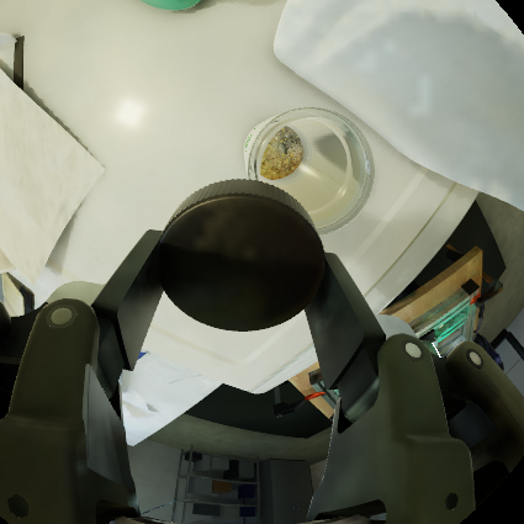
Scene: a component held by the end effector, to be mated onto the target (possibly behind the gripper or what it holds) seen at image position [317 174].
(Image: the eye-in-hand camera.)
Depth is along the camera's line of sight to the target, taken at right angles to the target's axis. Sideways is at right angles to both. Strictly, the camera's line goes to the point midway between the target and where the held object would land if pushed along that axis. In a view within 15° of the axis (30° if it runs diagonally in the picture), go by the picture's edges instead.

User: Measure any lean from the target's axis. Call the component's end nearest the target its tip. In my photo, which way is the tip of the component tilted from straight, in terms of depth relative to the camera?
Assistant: Toward the camera
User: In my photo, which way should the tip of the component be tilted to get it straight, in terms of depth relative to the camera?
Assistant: Away from the camera
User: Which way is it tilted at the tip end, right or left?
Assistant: right
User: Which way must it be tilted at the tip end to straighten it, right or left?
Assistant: left
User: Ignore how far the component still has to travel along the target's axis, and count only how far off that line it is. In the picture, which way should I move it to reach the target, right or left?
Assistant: right
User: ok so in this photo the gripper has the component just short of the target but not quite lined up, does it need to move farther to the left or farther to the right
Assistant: farther to the right
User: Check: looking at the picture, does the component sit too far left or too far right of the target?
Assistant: Too far left
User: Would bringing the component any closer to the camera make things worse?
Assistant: No
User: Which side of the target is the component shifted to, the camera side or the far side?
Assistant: The far side, 11.3 mm.
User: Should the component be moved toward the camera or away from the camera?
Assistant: toward the camera
